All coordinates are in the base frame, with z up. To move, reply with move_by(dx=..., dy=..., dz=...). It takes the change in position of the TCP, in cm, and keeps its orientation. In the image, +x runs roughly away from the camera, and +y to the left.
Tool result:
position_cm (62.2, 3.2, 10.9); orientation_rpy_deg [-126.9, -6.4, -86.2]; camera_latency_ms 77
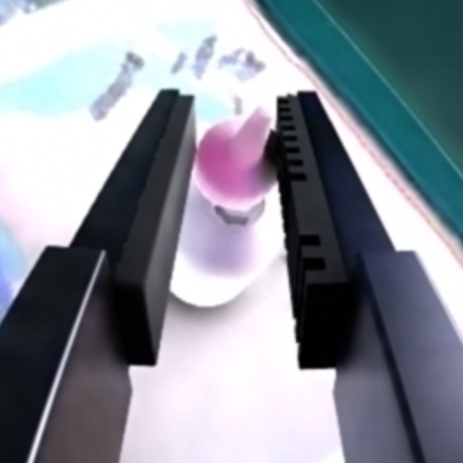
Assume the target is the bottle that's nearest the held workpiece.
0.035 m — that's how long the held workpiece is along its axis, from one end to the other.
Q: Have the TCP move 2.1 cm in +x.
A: move_by(dx=2.1, dy=0.0, dz=0.0)

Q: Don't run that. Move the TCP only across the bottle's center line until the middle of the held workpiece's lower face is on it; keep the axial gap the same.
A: move_by(dx=0.7, dy=-0.4, dz=0.0)

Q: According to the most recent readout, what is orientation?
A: [-126.9, -6.4, -86.2]
